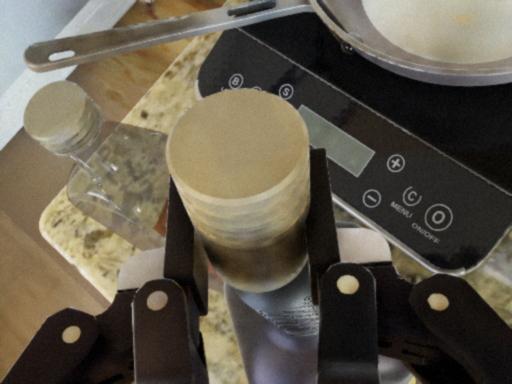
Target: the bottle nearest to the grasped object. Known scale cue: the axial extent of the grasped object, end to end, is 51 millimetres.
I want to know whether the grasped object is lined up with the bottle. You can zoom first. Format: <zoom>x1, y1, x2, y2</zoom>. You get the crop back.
<zoom>140, 110, 400, 370</zoom>
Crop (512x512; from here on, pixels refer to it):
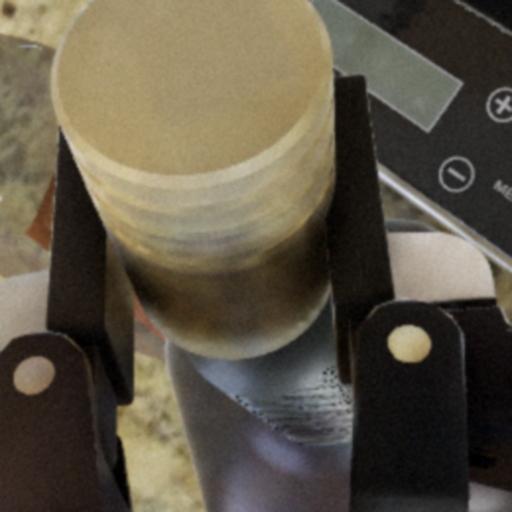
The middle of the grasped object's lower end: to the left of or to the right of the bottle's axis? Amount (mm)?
0 mm
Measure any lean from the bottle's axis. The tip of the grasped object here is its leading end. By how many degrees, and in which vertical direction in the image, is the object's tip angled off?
8° down
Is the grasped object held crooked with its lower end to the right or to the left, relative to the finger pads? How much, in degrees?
0°
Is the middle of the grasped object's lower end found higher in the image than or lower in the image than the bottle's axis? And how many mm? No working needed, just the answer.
2 mm higher
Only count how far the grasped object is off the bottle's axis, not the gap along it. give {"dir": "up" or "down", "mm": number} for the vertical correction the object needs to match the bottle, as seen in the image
{"dir": "down", "mm": 2}
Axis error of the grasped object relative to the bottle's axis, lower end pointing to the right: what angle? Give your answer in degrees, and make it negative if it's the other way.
-9
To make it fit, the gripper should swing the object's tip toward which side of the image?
Right
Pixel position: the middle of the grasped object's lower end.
(234, 264)
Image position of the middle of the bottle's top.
(261, 308)
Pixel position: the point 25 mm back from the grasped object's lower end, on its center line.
(215, 180)
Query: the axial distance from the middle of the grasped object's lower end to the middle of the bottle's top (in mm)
17
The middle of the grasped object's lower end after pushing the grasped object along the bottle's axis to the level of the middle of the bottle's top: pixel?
(259, 295)
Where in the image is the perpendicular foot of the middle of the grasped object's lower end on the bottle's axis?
(236, 278)
